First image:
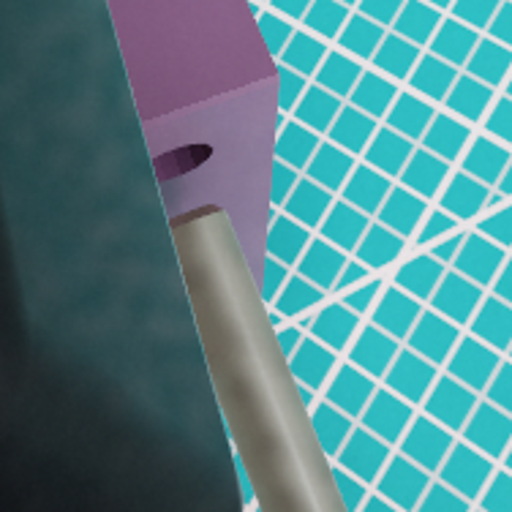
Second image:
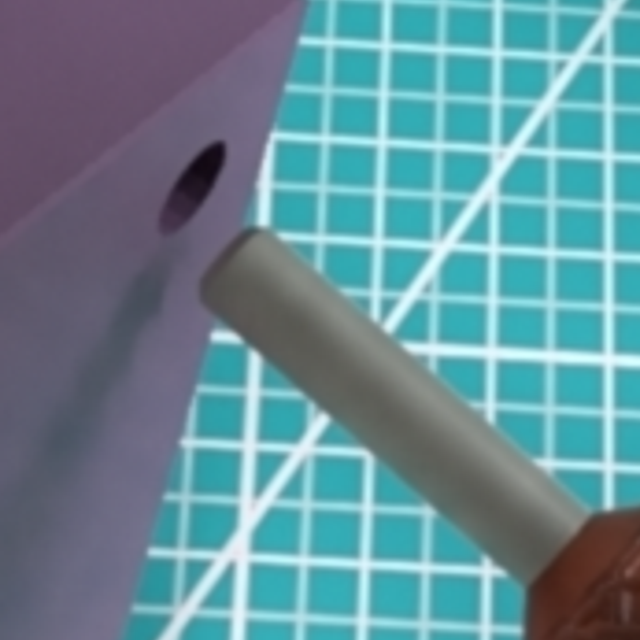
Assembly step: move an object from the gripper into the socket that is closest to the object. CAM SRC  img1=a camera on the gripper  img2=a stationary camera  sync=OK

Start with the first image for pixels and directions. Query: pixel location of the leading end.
(186, 214)

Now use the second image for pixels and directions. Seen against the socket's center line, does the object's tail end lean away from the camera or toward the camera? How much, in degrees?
Away, 10°

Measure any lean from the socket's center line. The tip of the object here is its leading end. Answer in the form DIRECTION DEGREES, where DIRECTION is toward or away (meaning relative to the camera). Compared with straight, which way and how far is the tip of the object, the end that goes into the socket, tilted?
toward 10

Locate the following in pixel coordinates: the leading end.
(223, 255)

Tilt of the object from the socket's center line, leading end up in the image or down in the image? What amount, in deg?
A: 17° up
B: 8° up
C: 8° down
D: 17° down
B

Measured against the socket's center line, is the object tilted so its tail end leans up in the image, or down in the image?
Down

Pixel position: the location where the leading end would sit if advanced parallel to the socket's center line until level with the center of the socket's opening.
(180, 226)

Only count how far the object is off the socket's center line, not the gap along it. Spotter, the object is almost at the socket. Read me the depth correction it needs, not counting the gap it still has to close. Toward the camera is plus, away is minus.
+2.2 mm

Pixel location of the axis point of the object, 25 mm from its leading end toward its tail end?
(517, 514)

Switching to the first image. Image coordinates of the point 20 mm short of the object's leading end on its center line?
(277, 444)

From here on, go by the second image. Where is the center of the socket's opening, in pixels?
(192, 188)

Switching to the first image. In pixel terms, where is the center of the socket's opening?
(173, 163)

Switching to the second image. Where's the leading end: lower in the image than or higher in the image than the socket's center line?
Lower

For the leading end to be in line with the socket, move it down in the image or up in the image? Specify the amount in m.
Up, 0.0024 m

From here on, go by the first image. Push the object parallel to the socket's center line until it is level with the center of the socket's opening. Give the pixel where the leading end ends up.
(171, 177)

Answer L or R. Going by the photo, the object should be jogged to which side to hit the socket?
R

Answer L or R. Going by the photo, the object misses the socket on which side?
L

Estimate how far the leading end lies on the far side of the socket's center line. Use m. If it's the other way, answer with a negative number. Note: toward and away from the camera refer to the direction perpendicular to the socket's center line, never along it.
0.0032

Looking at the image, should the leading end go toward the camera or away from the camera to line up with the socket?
Toward
